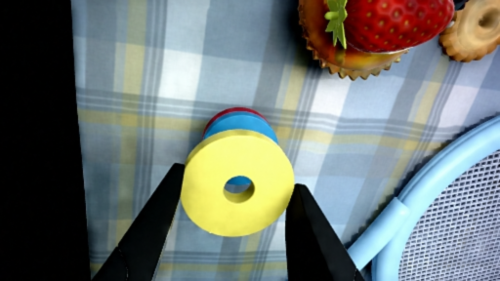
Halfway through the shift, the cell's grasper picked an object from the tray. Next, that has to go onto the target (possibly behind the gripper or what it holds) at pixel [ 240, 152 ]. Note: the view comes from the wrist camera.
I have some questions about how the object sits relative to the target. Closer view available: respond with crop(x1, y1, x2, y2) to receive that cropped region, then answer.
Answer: crop(70, 20, 330, 280)
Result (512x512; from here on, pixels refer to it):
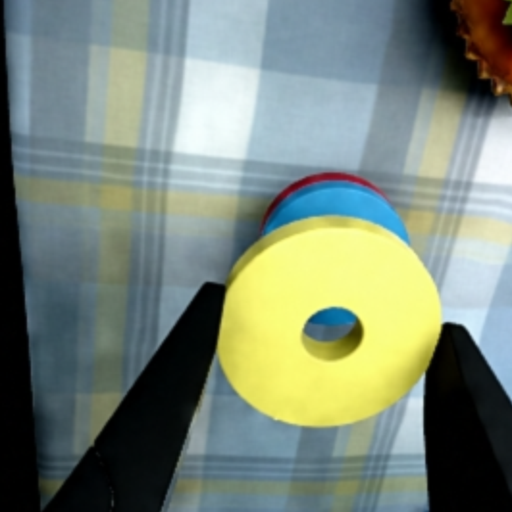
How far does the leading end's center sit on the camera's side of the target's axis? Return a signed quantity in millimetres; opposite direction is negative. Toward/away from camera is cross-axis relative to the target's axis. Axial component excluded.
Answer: 9.3
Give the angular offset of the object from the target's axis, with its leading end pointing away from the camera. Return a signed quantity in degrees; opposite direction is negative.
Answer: 2
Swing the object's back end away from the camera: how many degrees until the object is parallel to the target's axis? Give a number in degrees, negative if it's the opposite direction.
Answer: 2
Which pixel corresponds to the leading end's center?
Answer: (327, 315)
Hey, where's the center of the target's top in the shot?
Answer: (336, 260)
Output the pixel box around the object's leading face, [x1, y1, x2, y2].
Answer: [217, 214, 430, 403]
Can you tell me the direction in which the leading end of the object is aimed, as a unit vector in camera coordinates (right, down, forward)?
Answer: [-0.17, -0.35, 0.92]
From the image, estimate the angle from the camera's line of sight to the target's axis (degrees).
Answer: 26°
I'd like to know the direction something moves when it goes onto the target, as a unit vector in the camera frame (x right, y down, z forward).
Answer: [-0.14, -0.38, 0.91]
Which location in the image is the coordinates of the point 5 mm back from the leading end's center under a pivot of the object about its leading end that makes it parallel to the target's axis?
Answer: (330, 328)
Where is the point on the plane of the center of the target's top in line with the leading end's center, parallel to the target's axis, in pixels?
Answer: (313, 235)
